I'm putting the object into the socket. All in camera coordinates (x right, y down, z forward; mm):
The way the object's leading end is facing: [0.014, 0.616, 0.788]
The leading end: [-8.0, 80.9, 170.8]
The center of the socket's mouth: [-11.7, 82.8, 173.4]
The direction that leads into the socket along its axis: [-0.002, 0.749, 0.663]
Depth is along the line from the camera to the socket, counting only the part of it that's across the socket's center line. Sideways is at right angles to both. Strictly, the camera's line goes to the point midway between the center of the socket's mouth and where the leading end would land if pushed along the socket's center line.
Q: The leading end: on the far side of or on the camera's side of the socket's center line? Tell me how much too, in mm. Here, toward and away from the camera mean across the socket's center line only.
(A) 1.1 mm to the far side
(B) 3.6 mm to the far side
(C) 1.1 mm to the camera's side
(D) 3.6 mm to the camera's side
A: C
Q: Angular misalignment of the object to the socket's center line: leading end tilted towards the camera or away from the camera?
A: away
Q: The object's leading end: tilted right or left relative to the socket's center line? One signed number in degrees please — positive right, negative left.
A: 2
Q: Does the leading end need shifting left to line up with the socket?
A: yes
